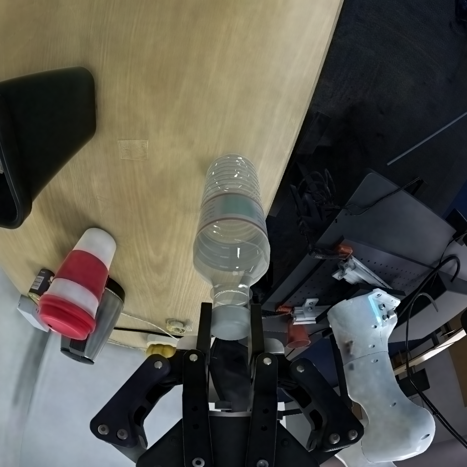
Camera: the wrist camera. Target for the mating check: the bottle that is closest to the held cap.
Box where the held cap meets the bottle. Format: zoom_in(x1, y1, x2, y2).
zoom_in(200, 280, 300, 380)
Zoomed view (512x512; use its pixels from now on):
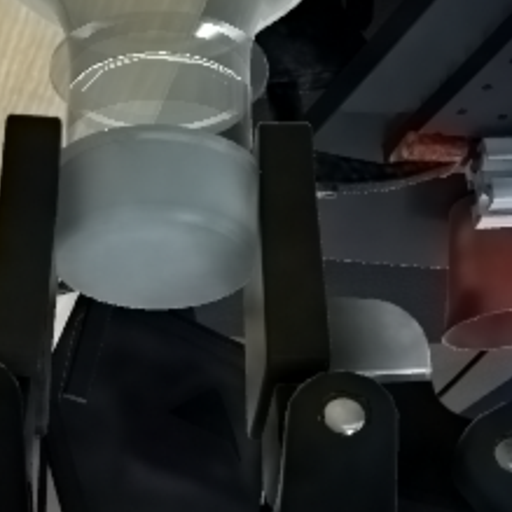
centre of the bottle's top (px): [158, 101]
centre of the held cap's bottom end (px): [155, 185]
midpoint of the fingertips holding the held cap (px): [155, 166]
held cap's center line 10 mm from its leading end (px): [154, 251]
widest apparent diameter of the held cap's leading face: 223 px
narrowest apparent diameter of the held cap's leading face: 116 px
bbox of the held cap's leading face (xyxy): [44, 123, 267, 239]
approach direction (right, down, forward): [0.00, -0.68, 0.73]
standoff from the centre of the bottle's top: 13 mm
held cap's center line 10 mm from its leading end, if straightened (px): [155, 254]
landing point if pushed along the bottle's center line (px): [156, 99]

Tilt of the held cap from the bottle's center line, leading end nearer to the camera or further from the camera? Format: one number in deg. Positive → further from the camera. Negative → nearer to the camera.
6

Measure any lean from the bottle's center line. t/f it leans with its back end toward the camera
true
